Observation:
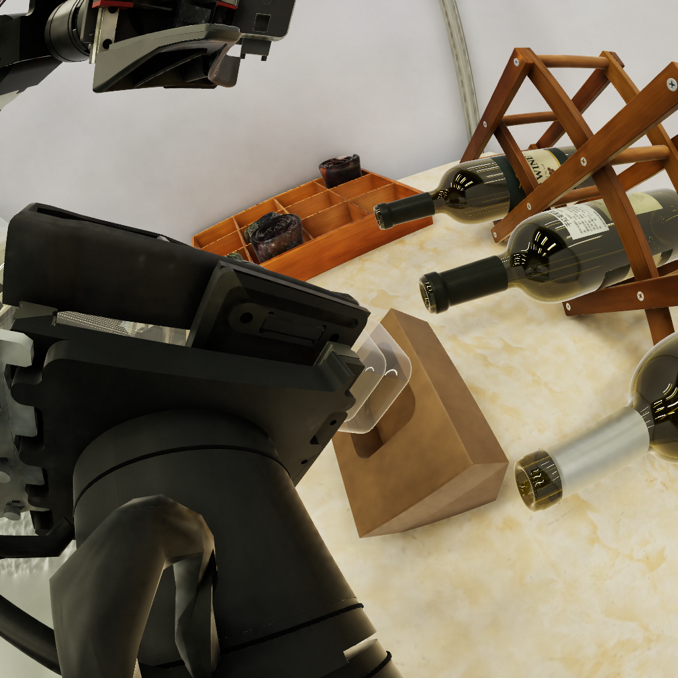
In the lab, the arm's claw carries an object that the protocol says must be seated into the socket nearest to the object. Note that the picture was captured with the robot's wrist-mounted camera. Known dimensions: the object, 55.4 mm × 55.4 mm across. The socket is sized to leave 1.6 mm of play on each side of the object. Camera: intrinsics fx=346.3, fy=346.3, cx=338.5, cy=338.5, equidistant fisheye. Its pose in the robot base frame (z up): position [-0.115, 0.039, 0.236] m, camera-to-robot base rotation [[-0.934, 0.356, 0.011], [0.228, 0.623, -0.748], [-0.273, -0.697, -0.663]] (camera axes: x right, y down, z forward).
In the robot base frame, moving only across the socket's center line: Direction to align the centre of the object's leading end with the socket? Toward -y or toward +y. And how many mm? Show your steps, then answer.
Move toward the bottom of the picture ≈ 13.9 mm, along [0.53, 0.65, -0.54]
Move away from the viewer ≈ 1.6 mm, along [0.50, -0.76, -0.42]
y: 13.9 × 0.65 + 1.6 × -0.76 = 7.8 mm
So: 7.8 mm +y
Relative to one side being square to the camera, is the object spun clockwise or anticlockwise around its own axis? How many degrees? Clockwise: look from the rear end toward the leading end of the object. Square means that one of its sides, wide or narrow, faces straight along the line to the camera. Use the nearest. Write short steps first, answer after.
Across its leading end, its midline runs from (350, 407) to (396, 342)
Square to the camera, that would run from (361, 418) to (382, 334)
So it's rolled about 31° clockwise
So: 31 degrees clockwise
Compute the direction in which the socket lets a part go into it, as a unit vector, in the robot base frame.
[-0.69, -0.05, -0.73]
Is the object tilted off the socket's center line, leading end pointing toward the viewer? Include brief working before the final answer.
If it were straight, the object would be seen about 53° from end-on
It's seen about 50° from end-on
Its rear end leans 53 - 50 = 3° toward the viewer, so its leading end points away from the viewer
So: No
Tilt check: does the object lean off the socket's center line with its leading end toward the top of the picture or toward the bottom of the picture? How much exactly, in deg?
1 degree down
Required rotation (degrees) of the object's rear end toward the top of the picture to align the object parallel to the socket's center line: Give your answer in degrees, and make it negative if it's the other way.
-1
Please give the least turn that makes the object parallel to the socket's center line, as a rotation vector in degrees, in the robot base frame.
[1, 3, -1]
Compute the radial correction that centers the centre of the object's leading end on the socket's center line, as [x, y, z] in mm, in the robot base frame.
[8.2, 7.8, -8.2]
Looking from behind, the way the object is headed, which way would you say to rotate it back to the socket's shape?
Clockwise.
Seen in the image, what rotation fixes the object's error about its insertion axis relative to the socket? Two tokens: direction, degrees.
clockwise 10
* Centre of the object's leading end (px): (372, 376)
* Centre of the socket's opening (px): (373, 400)
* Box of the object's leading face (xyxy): [336, 318, 419, 438]
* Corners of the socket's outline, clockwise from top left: (384, 334), (421, 409), (360, 465), (337, 392)
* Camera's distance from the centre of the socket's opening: 21.3 cm
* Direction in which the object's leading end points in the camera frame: [0.80, 0.25, 0.54]
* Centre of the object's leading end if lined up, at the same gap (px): (366, 399)
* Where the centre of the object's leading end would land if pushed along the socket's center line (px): (379, 378)
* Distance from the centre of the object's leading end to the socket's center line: 14.0 mm
